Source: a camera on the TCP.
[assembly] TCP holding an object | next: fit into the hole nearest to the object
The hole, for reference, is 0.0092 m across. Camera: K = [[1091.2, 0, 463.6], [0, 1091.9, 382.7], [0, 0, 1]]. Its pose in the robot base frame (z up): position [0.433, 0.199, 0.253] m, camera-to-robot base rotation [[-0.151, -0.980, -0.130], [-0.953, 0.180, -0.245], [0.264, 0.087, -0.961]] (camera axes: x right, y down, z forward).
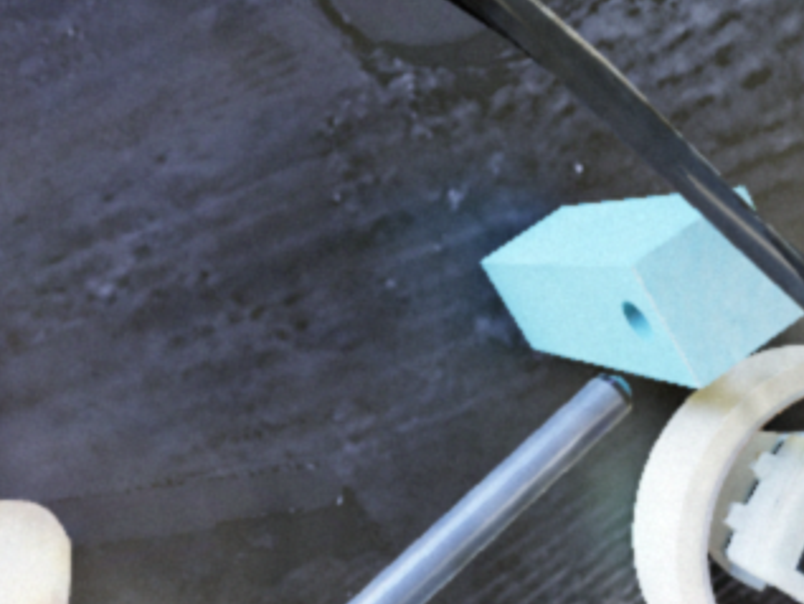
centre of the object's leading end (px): [623, 383]
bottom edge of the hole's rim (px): [653, 343]
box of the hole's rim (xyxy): [621, 300, 655, 344]
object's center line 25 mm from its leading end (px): [524, 475]
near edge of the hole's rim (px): [645, 316]
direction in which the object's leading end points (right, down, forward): [0.72, -0.63, 0.29]
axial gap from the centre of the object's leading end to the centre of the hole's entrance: 8 mm
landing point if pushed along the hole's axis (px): [659, 358]

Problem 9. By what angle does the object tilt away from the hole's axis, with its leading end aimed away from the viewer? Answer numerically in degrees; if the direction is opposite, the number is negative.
6

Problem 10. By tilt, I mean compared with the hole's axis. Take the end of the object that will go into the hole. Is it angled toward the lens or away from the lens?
Away from the lens

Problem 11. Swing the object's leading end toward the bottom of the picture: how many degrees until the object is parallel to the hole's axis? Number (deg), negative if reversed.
7

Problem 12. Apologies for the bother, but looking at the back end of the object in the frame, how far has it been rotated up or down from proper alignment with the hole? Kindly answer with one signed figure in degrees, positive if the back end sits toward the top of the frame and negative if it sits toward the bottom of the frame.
-7°

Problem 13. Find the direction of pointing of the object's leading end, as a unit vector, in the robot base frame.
[0.47, -0.87, -0.14]

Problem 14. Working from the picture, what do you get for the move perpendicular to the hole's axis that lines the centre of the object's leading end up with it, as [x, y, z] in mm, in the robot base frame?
[6.9, 3.1, 0.0]

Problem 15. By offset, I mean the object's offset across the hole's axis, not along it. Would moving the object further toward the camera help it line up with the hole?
Yes

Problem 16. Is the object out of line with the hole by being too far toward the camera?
No

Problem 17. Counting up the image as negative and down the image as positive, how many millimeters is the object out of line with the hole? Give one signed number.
+7 mm

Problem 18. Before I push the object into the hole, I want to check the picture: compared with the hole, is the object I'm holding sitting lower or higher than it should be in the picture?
lower

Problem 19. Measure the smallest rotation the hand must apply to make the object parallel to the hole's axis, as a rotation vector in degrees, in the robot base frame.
[-7, -3, -5]
